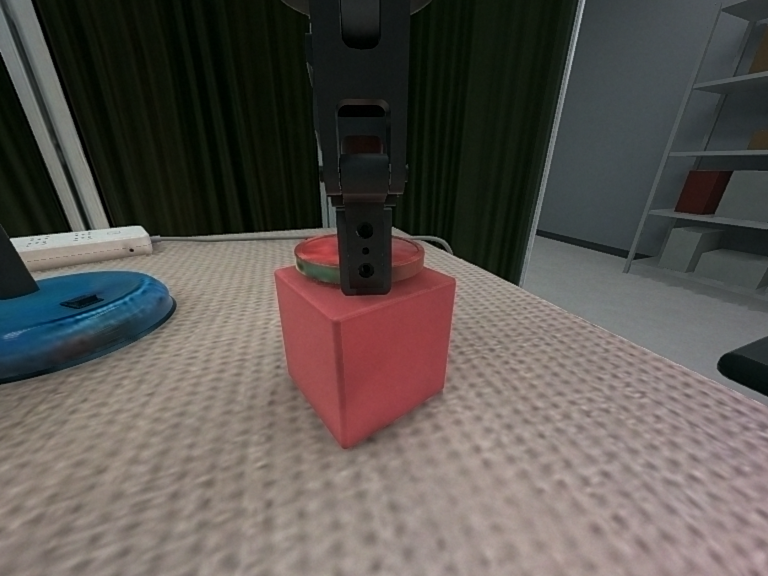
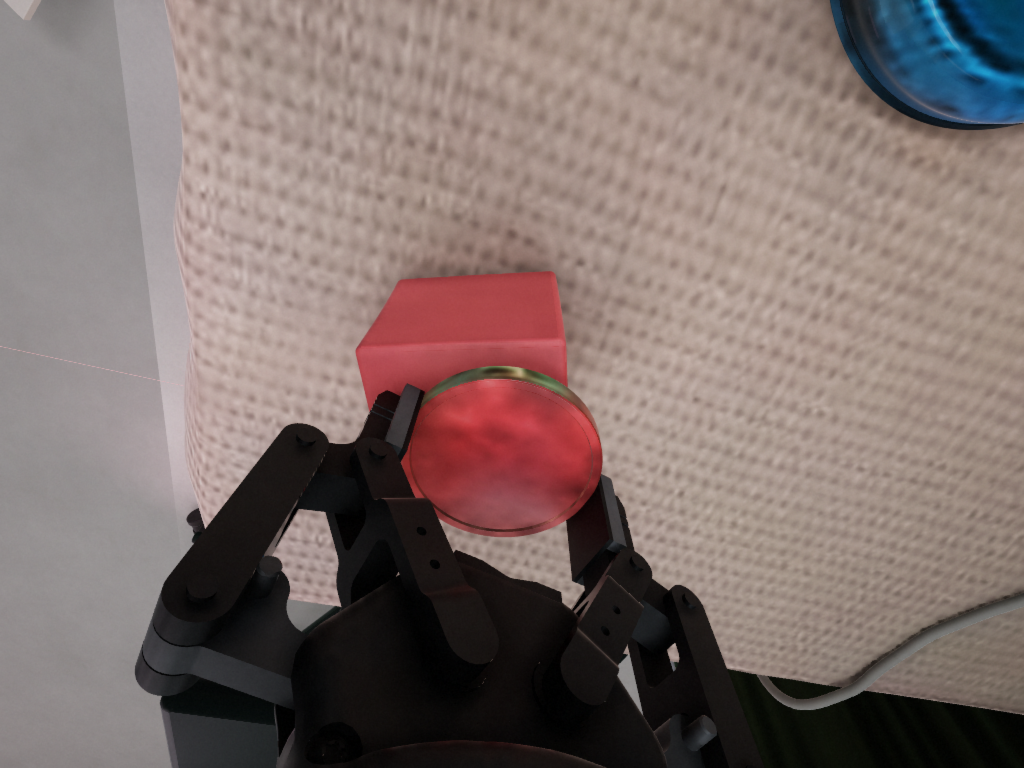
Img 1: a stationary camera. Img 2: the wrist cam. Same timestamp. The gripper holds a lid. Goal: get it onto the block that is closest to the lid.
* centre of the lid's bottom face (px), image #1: x=360, y=261
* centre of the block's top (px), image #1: x=362, y=272
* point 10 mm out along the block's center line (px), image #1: x=361, y=254
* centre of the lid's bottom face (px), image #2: x=502, y=450
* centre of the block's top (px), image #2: x=470, y=433
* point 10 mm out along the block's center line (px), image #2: x=468, y=450
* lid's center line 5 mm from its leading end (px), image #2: x=501, y=459
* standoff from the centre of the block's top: 2.3 mm
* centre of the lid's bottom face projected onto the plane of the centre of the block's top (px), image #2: x=502, y=447
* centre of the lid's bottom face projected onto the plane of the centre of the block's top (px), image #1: x=360, y=265
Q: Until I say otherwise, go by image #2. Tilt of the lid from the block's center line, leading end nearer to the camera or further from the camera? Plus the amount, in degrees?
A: 1° nearer
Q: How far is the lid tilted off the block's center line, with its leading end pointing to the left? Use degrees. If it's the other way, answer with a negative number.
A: -1
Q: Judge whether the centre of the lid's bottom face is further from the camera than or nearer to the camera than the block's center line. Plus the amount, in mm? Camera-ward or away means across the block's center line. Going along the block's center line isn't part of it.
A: 4.6 mm further
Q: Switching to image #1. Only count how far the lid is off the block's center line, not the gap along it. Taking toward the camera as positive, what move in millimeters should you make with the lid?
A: 12.8 mm
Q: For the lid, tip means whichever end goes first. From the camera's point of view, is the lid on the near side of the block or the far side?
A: The far side.
